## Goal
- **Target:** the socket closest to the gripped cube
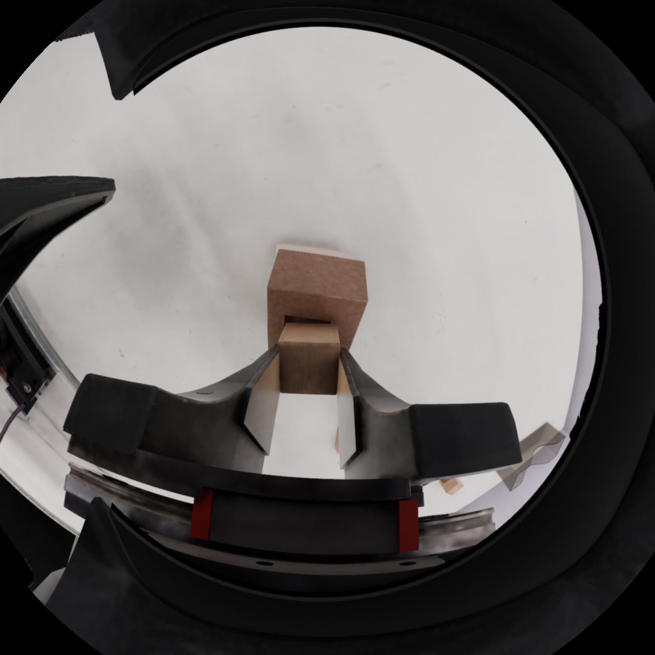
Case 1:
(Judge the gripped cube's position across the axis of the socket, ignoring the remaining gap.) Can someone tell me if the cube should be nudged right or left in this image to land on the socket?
It should be nudged left.
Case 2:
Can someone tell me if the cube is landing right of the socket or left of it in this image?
It's landing right of it.
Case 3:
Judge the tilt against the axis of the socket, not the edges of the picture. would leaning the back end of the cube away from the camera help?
yes
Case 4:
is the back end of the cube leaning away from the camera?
no
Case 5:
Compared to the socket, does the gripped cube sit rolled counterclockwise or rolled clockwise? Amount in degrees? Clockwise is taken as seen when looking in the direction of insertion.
Counterclockwise, 7.3°
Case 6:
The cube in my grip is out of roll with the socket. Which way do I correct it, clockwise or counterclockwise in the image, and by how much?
Clockwise, by 7.3°.
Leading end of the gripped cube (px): (310, 346)
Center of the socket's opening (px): (306, 334)
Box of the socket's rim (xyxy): [280, 314, 335, 352]
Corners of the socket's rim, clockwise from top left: (281, 314), (335, 322), (327, 352), (280, 346)
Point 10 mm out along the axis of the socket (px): (304, 347)
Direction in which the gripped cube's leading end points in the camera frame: [-0.01, -0.33, 0.94]
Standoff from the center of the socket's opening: 9 mm
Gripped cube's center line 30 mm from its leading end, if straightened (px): (306, 390)
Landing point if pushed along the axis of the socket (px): (312, 335)
